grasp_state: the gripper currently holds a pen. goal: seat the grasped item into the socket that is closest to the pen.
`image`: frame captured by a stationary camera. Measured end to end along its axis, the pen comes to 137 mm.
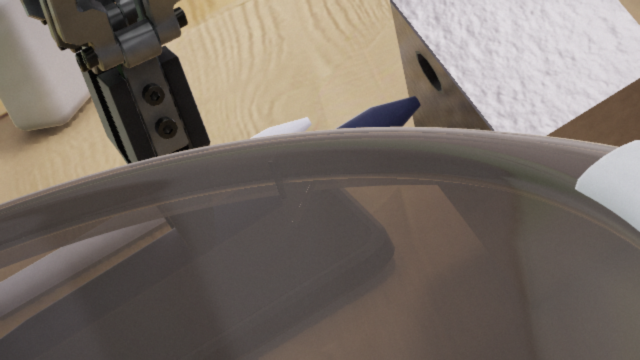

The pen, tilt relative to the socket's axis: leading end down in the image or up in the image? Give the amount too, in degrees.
0°
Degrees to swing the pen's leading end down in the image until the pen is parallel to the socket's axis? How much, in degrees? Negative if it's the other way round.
0
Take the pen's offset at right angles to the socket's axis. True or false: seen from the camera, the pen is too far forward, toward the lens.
False
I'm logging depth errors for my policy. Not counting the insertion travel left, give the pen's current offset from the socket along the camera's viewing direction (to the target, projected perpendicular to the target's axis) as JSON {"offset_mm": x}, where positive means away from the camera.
{"offset_mm": 2.2}
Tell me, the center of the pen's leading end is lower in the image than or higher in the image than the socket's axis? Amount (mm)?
lower, 5.0 mm
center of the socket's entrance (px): (429, 72)
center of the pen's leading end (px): (417, 100)
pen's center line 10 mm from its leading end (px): (387, 119)
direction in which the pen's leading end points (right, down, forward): [0.84, -0.52, 0.15]
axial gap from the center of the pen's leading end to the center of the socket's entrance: 6.7 mm
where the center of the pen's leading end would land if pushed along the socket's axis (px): (437, 88)
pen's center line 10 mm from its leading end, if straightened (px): (387, 118)
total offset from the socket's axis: 5.5 mm
